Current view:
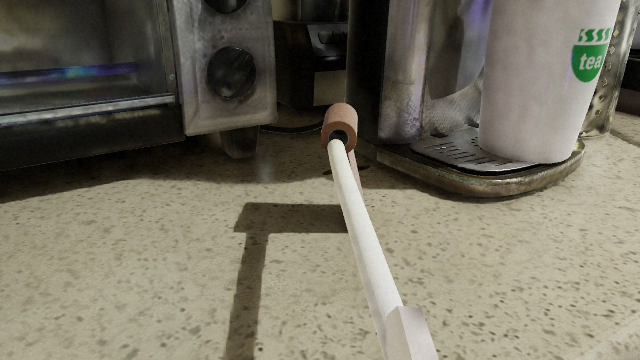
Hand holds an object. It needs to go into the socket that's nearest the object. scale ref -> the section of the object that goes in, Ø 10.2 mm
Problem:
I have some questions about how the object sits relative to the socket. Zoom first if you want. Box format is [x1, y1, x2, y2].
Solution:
[280, 100, 380, 200]
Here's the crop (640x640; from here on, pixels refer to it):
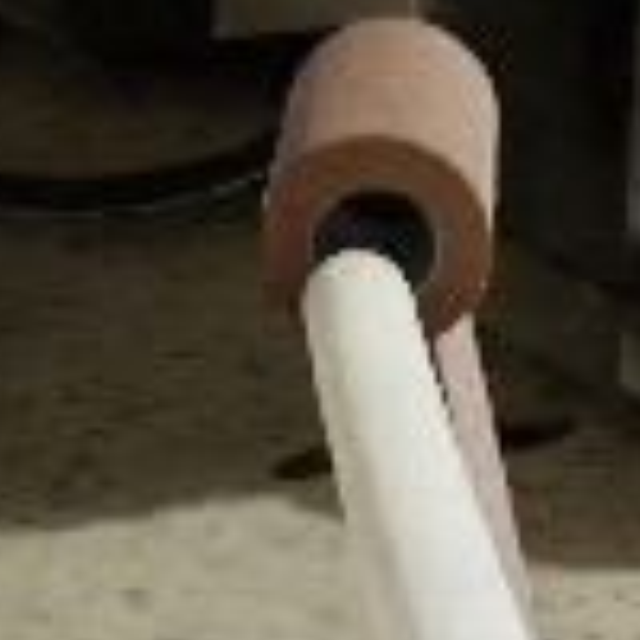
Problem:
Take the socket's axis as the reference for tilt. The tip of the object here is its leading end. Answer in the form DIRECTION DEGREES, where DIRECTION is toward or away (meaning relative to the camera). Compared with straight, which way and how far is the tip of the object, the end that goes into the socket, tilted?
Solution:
away 2
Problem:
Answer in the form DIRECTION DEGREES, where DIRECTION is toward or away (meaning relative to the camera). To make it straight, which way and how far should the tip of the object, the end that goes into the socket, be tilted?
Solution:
toward 2
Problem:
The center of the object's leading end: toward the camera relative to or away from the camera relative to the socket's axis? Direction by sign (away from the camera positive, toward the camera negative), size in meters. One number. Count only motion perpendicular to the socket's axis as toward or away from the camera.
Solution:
0.0050
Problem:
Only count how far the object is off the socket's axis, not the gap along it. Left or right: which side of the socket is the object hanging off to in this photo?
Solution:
left
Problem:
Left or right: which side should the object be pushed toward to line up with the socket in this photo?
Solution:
right
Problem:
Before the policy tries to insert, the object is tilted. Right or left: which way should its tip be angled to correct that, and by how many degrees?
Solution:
Right, 6 degrees
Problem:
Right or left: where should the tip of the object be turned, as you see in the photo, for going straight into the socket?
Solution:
right
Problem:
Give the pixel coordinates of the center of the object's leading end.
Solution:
[356, 297]
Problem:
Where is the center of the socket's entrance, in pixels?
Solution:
[374, 247]
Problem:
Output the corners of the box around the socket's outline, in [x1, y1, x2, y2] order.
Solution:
[312, 188, 435, 304]
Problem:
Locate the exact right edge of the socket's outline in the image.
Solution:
[435, 255]
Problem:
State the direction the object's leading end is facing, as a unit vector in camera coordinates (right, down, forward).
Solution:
[-0.03, -0.38, 0.92]
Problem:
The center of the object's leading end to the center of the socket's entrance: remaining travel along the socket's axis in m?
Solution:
0.0003 m
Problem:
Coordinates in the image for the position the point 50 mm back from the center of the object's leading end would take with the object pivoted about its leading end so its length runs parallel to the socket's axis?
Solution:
[324, 515]
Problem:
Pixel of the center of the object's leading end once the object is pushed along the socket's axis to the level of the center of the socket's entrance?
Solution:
[356, 296]
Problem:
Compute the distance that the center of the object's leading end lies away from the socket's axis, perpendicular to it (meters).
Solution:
0.0051 m
